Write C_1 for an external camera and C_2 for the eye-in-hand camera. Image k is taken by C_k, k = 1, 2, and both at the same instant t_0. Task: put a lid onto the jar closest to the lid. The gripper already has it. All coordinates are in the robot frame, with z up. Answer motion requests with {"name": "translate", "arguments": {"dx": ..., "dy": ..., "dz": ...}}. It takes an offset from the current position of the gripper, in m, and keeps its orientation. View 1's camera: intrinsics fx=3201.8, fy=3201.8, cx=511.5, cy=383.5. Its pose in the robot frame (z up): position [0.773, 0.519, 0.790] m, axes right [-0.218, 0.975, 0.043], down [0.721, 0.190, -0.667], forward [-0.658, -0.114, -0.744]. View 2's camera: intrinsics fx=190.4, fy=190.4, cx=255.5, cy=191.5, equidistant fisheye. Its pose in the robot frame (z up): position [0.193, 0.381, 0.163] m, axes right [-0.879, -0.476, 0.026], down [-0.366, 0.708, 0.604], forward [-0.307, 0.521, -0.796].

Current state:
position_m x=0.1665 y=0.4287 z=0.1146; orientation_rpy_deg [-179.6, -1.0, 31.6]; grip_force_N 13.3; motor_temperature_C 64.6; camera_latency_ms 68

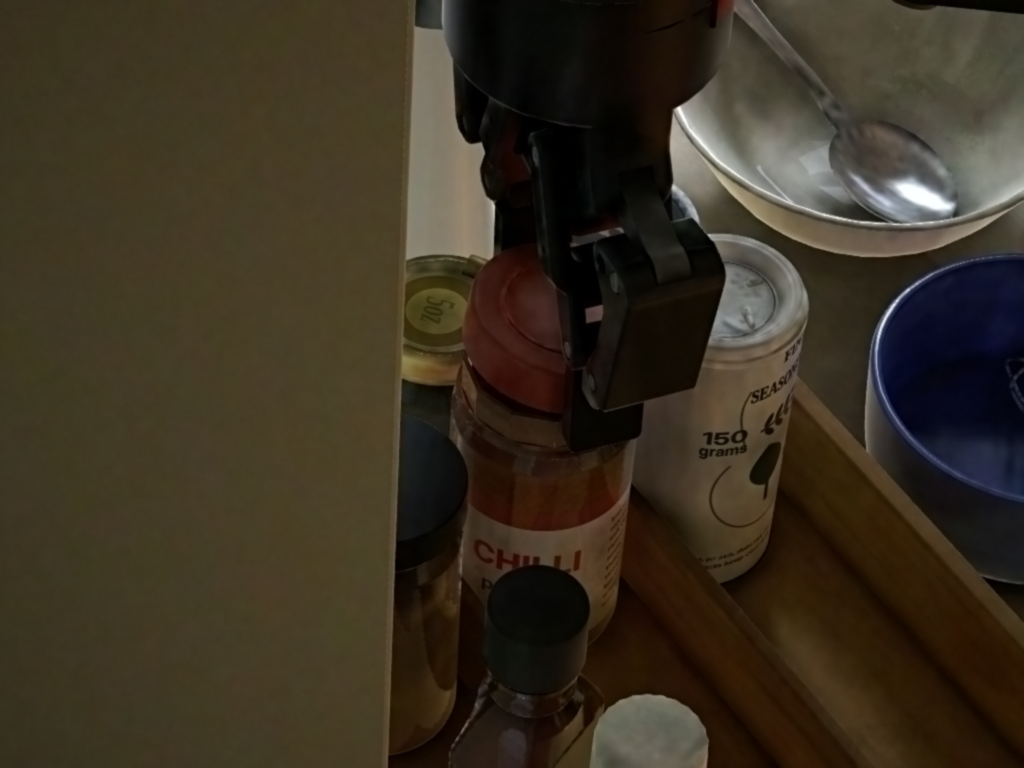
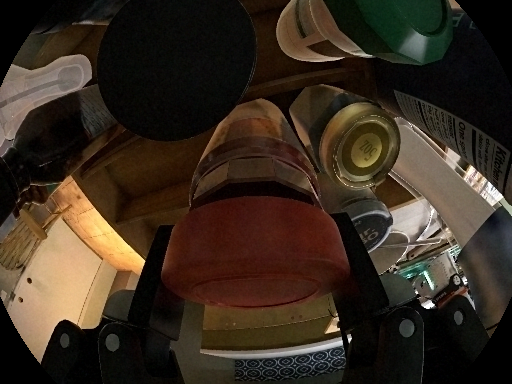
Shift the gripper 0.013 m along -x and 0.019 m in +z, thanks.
{"name": "translate", "arguments": {"dx": -0.0130, "dy": 0.0000, "dz": 0.0190}}
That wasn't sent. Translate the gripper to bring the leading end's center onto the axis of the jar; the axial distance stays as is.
{"name": "translate", "arguments": {"dx": 0.0007, "dy": -0.0021, "dz": 0.0000}}
